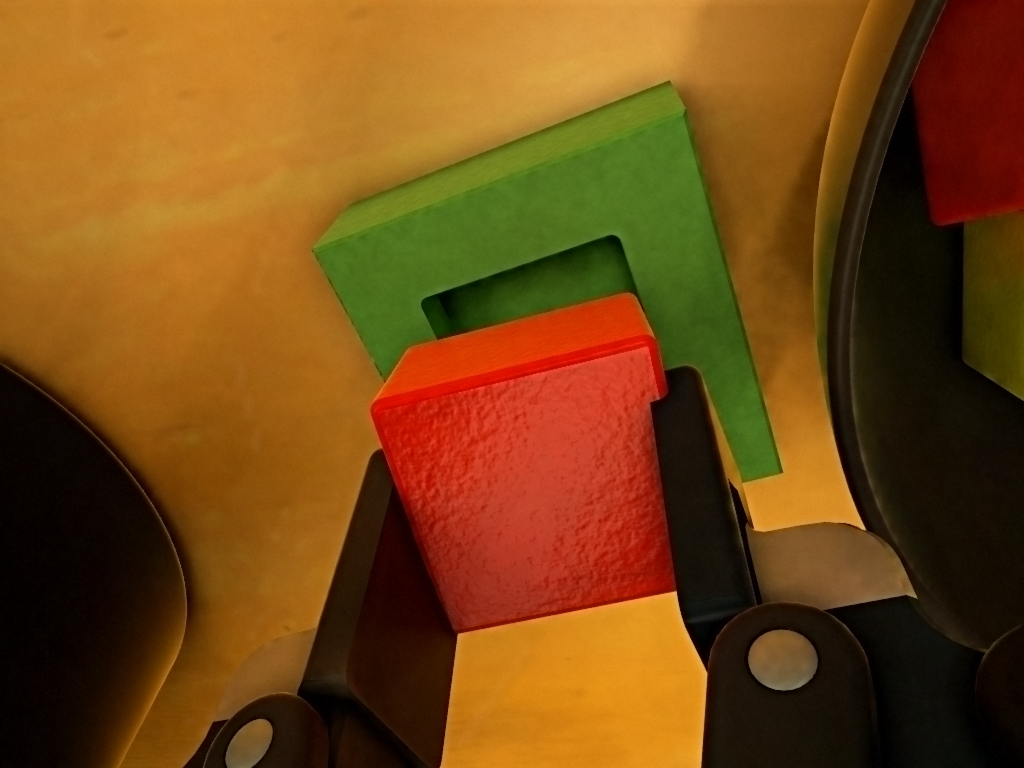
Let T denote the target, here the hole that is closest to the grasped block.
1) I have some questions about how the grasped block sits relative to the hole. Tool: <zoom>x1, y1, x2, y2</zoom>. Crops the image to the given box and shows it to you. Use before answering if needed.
<zoom>350, 170, 820, 640</zoom>
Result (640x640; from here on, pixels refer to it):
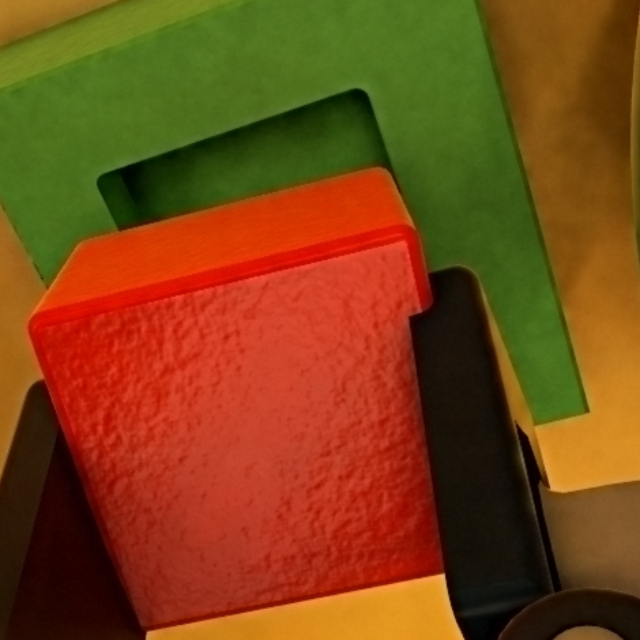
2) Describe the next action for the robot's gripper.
Tilt the grasped block's rear end 12° further from the camera, pivoting on its leading end. Turn it 6° anticlockwise, as seen from its rear end. Then slide it straight in.
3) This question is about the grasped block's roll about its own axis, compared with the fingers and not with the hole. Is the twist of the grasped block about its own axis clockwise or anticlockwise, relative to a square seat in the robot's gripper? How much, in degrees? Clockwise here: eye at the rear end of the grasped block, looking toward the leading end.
Clockwise, 5°
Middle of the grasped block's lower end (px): [267, 345]
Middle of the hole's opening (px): [272, 251]
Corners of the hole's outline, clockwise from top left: [92, 177], [364, 84], [444, 321], [197, 389]
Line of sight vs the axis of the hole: 29°
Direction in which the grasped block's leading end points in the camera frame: [0.06, -0.33, 0.94]
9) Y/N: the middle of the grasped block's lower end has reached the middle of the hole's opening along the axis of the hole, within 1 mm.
No
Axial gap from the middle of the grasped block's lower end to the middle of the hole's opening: 22.3 mm
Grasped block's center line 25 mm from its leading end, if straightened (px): [255, 493]
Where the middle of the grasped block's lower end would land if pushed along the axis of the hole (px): [274, 252]
